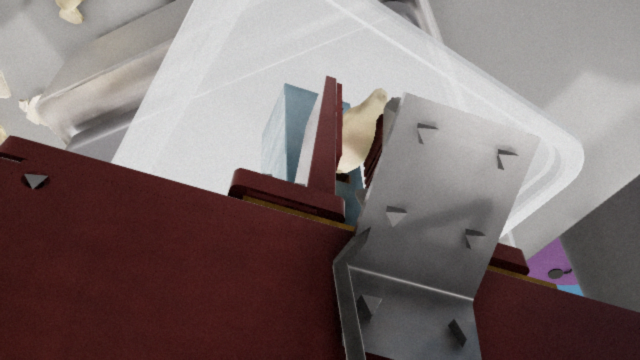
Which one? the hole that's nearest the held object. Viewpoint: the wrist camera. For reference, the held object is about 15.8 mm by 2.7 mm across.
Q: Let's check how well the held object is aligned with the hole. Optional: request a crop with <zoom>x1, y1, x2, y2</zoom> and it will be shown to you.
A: <zoom>250, 40, 400, 190</zoom>
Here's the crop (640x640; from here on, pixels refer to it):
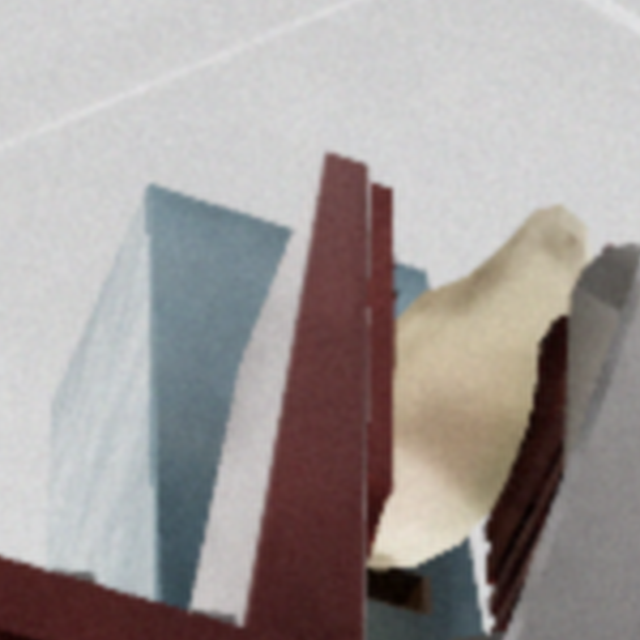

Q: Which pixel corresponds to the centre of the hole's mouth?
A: [328, 568]

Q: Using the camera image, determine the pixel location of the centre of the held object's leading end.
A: [359, 555]

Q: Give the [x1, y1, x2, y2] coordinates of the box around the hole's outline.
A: [228, 522, 427, 614]

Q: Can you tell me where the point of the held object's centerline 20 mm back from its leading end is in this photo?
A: [473, 368]

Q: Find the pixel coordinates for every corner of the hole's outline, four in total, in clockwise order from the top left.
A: [228, 522], [422, 575], [427, 614], [230, 561]

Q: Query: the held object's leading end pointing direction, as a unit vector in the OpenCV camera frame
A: [-0.45, 0.74, 0.50]

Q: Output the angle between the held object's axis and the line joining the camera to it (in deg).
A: 61.7

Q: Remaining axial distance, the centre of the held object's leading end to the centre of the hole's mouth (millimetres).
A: 1.6 mm

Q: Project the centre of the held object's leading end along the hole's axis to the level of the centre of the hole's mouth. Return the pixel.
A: [352, 568]

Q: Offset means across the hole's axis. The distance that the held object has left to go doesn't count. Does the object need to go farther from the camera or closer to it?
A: Closer to the camera, by 1.6 mm.

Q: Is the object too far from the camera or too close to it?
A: Too far from the camera, by 1.6 mm.

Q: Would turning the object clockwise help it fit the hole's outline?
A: No.

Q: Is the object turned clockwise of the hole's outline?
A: Yes.

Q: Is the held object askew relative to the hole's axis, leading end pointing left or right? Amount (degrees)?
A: 1.3° left

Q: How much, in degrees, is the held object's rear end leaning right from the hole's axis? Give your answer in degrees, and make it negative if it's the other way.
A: 1.3

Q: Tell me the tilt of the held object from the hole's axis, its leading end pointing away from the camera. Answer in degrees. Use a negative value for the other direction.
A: -8.2

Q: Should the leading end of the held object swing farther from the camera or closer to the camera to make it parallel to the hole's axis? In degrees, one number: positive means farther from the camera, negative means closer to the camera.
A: 8.2
